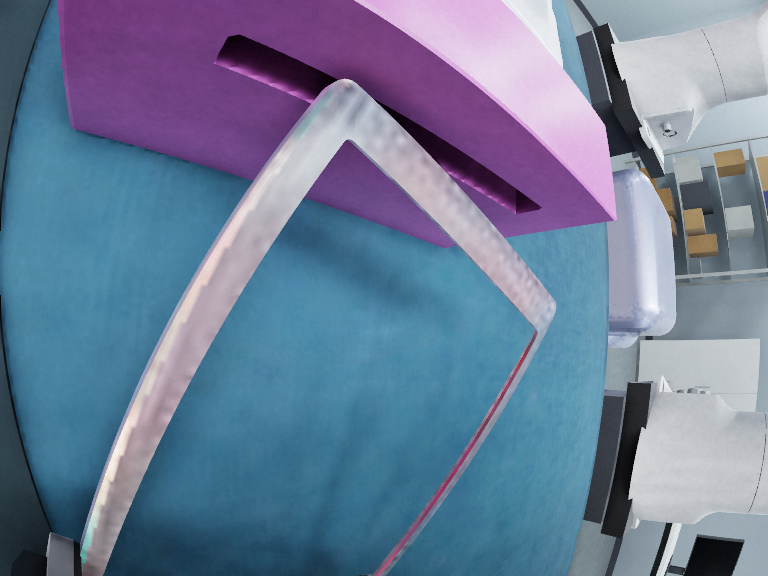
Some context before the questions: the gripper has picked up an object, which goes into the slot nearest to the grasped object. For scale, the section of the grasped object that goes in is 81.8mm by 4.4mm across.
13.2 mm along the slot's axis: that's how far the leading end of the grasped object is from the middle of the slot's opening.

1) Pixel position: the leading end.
(482, 218)
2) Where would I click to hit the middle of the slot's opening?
(422, 144)
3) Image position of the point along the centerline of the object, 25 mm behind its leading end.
(423, 323)
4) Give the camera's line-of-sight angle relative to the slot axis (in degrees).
59°
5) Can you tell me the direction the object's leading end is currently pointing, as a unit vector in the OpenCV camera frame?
[0.51, -0.86, 0.10]
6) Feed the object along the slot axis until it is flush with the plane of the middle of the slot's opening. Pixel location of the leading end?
(484, 162)
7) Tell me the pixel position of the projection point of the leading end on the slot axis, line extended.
(417, 201)
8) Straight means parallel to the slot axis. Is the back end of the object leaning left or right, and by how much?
Left, 25°
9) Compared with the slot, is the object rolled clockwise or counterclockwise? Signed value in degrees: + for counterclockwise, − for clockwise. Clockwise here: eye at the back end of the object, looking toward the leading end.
0
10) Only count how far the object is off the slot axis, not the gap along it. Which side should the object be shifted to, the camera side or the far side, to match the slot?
The camera side, 6 mm.
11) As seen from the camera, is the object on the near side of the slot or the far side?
far
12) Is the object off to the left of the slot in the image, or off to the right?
It's off to the right.
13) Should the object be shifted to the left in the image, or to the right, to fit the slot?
It should be shifted to the left.
